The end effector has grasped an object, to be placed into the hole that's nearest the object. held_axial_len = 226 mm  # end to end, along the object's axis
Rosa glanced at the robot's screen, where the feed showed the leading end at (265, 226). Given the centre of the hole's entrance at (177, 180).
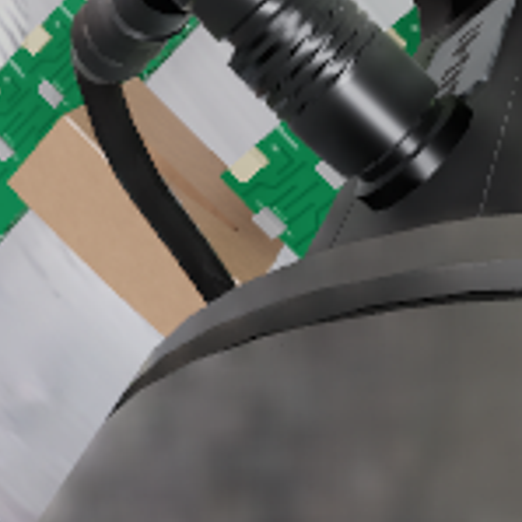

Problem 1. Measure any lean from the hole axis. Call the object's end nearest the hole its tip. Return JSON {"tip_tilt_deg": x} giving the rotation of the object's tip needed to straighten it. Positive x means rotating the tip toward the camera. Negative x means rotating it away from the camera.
{"tip_tilt_deg": 13}
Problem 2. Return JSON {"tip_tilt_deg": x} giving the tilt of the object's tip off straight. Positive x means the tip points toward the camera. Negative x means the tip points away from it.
{"tip_tilt_deg": -13}
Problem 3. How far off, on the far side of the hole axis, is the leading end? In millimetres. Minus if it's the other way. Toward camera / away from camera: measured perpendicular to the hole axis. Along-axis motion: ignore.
7.8
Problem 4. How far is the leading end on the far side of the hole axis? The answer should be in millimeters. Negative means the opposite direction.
7.8
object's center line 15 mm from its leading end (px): (305, 194)
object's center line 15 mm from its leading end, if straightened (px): (305, 184)
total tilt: 13°
